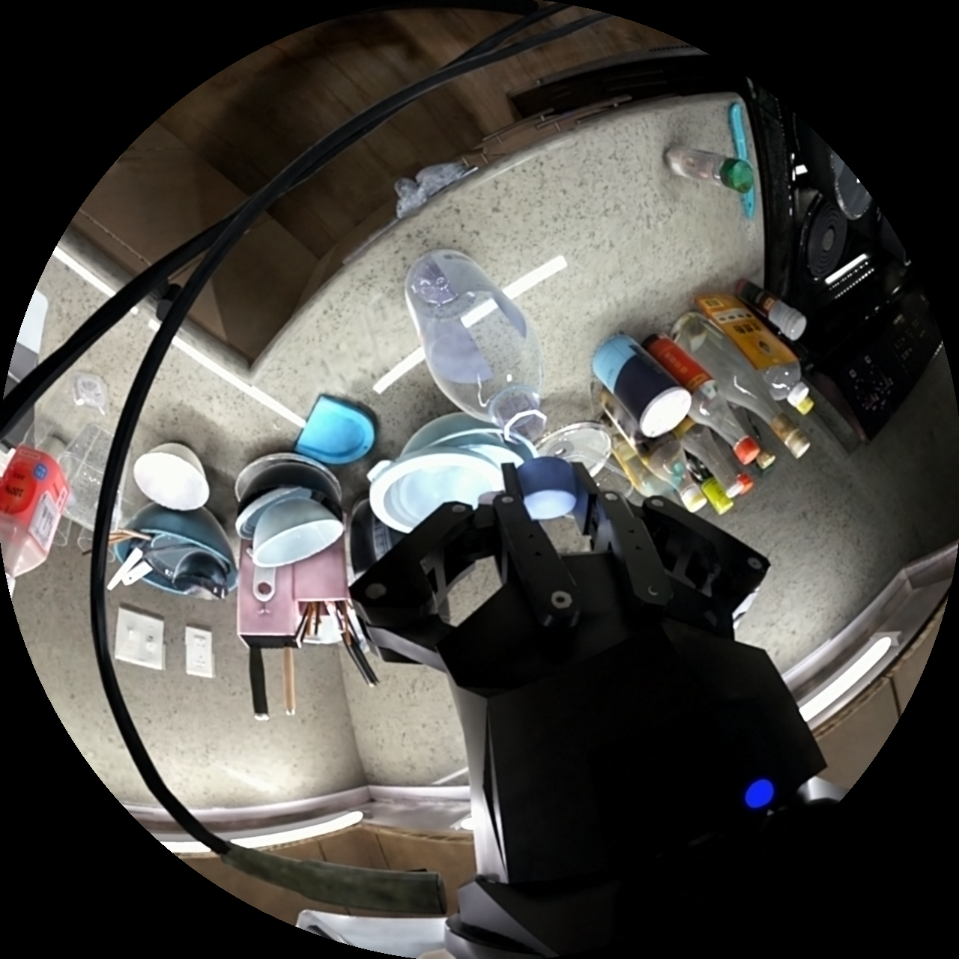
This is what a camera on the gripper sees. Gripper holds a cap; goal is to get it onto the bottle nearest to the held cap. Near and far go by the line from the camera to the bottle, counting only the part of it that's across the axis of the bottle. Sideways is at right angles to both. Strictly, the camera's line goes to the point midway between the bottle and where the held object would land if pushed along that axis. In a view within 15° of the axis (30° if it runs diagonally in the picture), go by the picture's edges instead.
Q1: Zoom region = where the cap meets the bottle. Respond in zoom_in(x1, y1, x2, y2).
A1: zoom_in(460, 390, 610, 540)
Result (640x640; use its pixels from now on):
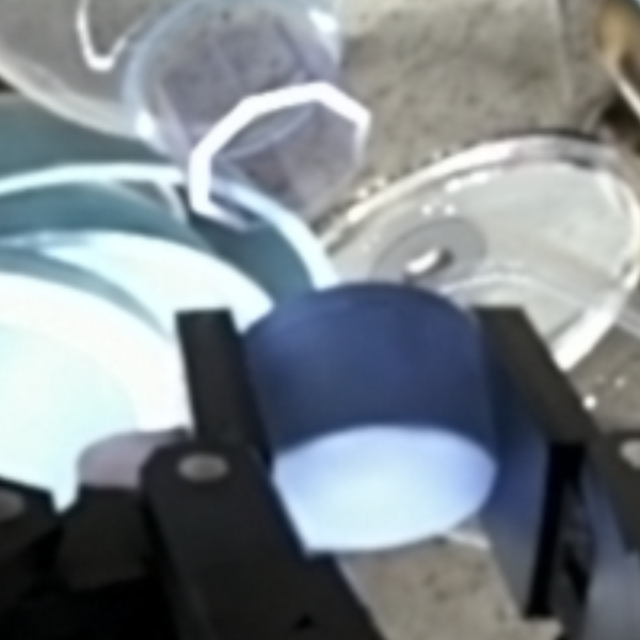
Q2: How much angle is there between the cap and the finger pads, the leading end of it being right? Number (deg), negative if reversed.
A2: 1
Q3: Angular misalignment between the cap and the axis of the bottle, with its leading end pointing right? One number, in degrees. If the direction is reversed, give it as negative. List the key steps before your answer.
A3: Leading end at (353, 356)
10 mm back along its center line: (362, 428)
If it were straight, that would be at (386, 422)
The difference has a component of 23.5 px left
At about 8.66 px/mm, that's 23.5 / 8.66 = 2.7 mm
Its rear end leans asin(2.7 / 10) = 16° that way, so its leading end points right
So: 16
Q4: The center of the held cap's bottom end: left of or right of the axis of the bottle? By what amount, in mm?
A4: 3.2 mm left
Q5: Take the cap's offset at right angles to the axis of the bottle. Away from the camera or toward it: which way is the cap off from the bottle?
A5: away
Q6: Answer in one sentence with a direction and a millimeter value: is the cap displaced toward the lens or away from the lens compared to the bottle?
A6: It is displaced 7.5 mm away from the lens.
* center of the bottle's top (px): (281, 161)
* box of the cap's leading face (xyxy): [228, 279, 477, 424]
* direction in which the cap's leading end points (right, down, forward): [0.00, -0.83, 0.56]
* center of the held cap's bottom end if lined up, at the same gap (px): (361, 313)
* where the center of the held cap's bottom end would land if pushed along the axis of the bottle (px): (277, 205)
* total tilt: 16°
